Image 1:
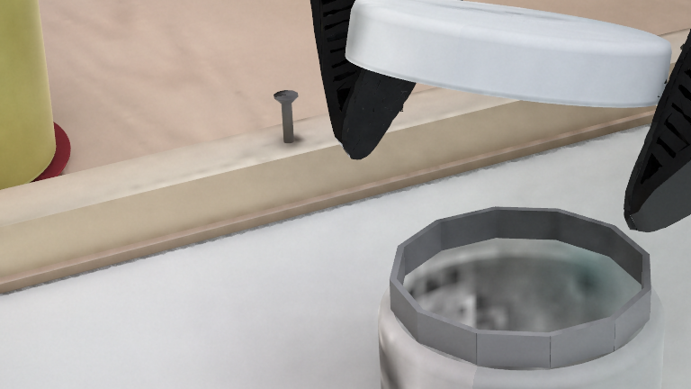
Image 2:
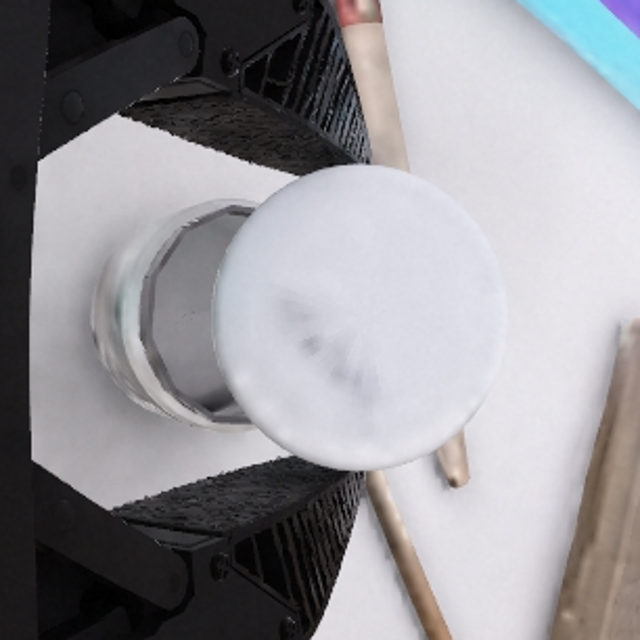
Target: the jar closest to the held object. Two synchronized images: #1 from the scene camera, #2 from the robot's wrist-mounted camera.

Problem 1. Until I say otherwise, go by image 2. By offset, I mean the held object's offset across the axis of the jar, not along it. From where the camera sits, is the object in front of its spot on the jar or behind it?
behind

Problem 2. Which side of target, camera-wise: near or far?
Far.

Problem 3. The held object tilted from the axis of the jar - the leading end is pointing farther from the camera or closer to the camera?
Farther

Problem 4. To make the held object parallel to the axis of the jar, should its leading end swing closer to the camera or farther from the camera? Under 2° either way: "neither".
Closer

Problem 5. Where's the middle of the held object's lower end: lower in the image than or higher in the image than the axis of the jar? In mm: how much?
1 mm lower

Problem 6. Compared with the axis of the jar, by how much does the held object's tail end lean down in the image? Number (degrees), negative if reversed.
0

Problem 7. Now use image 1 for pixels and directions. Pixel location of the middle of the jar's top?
[520, 266]

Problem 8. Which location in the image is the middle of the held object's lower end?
[503, 76]

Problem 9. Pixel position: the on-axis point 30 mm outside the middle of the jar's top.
[521, 131]

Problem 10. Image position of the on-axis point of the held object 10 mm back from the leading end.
[511, 22]

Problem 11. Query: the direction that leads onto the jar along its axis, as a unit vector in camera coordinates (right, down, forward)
[0.04, 0.89, 0.45]

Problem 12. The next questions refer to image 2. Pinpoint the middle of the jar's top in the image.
[249, 315]

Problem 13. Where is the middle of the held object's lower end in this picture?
[356, 317]

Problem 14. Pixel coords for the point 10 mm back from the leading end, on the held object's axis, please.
[366, 317]

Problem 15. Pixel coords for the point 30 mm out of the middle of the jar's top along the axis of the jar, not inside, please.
[299, 315]

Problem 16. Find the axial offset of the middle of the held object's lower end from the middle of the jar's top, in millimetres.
44

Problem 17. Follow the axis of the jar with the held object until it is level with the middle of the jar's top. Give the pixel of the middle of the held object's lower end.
[273, 317]

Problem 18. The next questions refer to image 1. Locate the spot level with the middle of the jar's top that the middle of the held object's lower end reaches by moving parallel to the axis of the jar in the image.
[502, 279]
